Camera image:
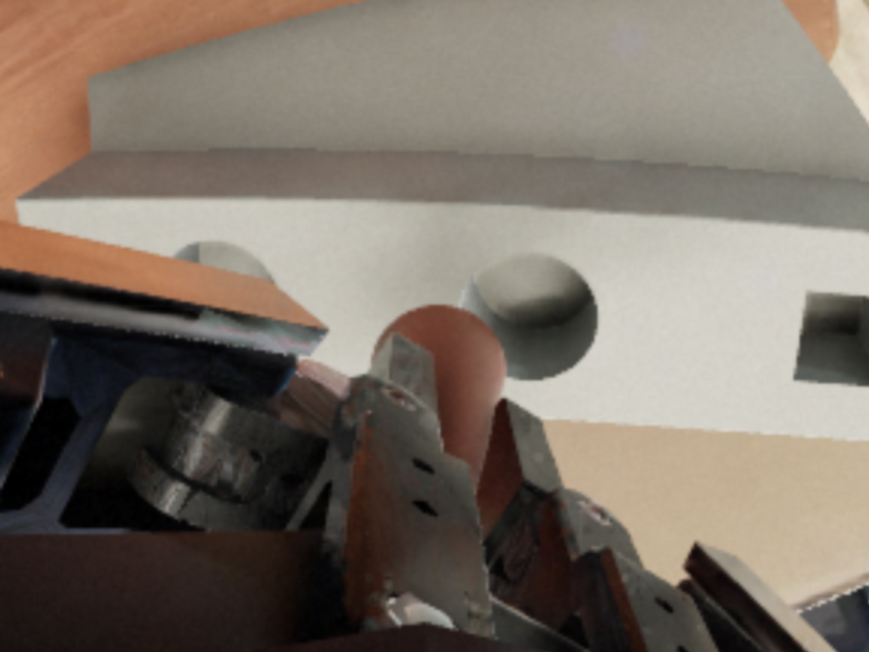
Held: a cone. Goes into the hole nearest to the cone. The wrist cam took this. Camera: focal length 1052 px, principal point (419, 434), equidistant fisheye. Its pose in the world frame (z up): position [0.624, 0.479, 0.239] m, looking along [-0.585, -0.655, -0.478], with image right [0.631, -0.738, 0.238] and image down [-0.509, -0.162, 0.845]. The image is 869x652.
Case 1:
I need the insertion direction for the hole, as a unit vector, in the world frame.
[-0.15, -0.60, -0.79]

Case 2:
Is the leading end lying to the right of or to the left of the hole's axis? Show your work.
Leading end at (438, 371), hole at (528, 317)
Gap along the axis ≈ 33.9 mm
Pushed straight in, it lands at (461, 300)
Its miss has a component of 69.1 px to the left
Scale that way ≈ 4.75 px/mm
Offset = 69.1 / 4.75 = 14.5 mm
Answer: Left

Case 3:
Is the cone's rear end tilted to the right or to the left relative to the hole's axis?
Right

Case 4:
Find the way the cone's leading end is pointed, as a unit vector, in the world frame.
[-0.40, -0.57, -0.72]

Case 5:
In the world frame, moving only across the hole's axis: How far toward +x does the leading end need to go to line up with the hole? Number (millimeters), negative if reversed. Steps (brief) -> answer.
Move to the right ≈ 14.5 mm, along [0.51, -0.73, 0.46]
Move away from the viewer ≈ 0.2 mm, along [-0.85, -0.34, 0.41]
x: 14.5 × 0.51 + 0.2 × -0.85 = 7.2 mm
Answer: 7.2

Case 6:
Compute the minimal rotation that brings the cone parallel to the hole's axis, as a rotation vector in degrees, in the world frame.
[1, -12, 9]

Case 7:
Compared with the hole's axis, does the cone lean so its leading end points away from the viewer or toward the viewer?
Away

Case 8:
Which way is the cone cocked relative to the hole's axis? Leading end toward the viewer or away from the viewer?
Away

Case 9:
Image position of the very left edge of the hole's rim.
(459, 300)

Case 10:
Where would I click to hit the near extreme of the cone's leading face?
(451, 305)

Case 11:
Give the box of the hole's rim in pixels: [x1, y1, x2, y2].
[458, 251, 598, 380]

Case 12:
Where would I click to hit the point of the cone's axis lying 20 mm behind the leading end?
(440, 402)

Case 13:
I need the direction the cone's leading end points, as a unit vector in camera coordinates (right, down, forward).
[0.00, -0.32, 0.95]

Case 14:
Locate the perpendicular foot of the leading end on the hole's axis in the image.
(515, 391)

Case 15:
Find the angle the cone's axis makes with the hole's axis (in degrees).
15
